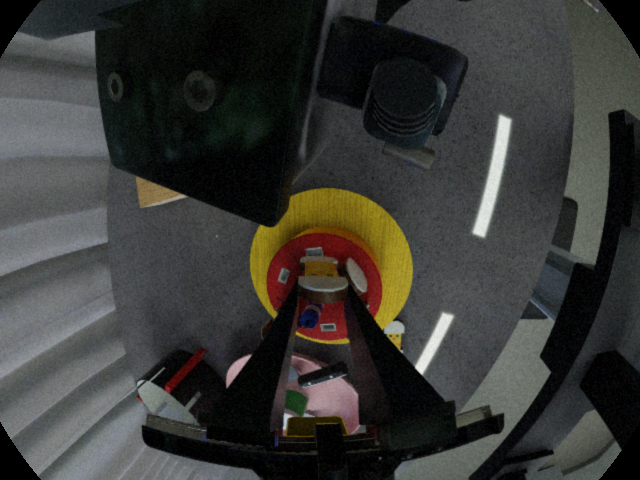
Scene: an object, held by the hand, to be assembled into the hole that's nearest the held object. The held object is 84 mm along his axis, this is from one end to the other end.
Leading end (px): [316, 256]
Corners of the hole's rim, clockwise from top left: [306, 249], [320, 248], [321, 255], [308, 256]
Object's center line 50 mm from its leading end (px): [320, 275]
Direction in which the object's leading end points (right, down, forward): [-0.06, -0.17, 0.98]
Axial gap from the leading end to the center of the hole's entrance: 5.4 mm
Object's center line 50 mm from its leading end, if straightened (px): [299, 279]
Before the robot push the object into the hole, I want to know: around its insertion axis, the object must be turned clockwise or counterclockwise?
Counterclockwise
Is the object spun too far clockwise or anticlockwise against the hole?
clockwise
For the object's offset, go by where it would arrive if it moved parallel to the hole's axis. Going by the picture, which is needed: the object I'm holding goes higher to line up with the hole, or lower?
higher
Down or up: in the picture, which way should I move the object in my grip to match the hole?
up
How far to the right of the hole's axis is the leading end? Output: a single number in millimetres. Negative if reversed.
3.4
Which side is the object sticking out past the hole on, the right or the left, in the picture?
right
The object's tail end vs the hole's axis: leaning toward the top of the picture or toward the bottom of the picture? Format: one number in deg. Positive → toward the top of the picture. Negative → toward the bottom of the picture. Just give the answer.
3
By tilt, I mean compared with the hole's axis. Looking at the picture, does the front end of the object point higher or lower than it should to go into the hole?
lower
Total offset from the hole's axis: 3.7 mm
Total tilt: 15 degrees
